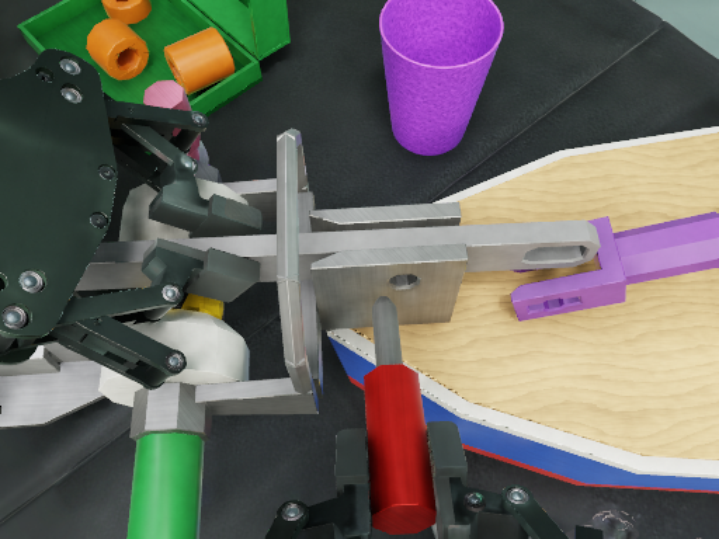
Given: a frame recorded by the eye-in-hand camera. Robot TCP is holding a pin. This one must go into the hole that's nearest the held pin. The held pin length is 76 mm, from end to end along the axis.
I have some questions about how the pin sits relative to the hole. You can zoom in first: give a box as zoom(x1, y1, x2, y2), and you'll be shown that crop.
zoom(310, 240, 460, 390)
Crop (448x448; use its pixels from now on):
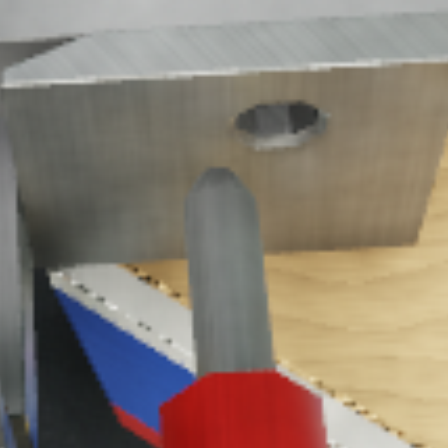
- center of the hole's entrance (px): (278, 124)
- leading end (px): (216, 178)
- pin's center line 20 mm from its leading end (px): (230, 316)
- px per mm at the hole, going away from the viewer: 3.9
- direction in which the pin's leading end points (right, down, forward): [-0.04, -0.69, 0.73]
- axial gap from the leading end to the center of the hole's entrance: 0.5 cm
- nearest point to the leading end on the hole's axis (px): (281, 163)
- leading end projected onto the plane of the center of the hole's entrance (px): (213, 140)
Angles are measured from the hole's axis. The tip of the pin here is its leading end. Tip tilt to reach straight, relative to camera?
19° toward the camera.
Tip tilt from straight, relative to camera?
19° away from the camera.
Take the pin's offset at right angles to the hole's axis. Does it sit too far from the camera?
Yes.
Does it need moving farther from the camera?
No.
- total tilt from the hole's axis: 19°
